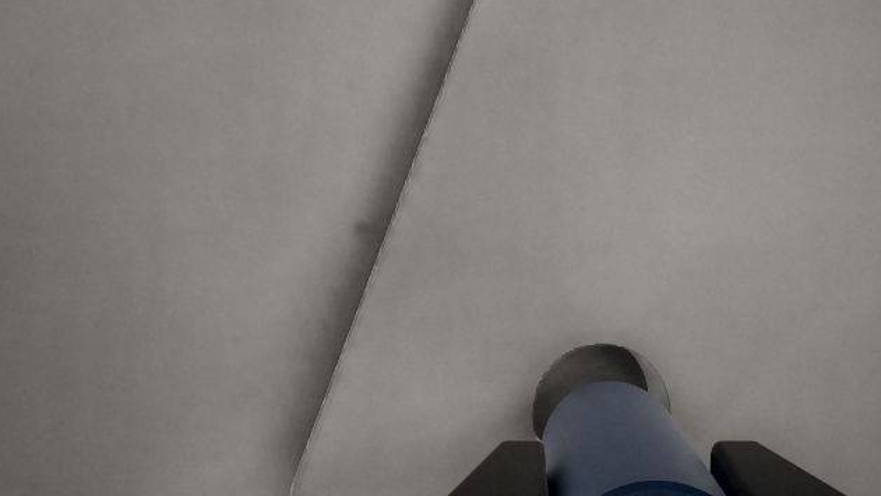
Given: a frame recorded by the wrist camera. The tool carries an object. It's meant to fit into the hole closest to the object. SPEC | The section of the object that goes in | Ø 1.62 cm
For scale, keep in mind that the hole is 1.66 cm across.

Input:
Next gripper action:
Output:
Swing the object's tail end 5.2° to the right, pivoting on its leading end. Move the object 0.0034 m toward the top of the picture. Then push it straight in.
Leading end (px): x=610, y=449
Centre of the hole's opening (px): x=601, y=413
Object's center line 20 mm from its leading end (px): x=624, y=490
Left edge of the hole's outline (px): x=532, y=414
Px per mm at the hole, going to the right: 8.2
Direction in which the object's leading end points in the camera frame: [0.04, 0.03, 1.00]
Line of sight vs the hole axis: 12.4°
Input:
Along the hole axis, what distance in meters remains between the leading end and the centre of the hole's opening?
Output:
Unclear when looking along the axis: probably 0.0000 to 0.0120 m. A side view would help.
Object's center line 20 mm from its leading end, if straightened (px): x=642, y=487
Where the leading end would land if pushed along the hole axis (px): x=604, y=441
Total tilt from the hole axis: 5.3°
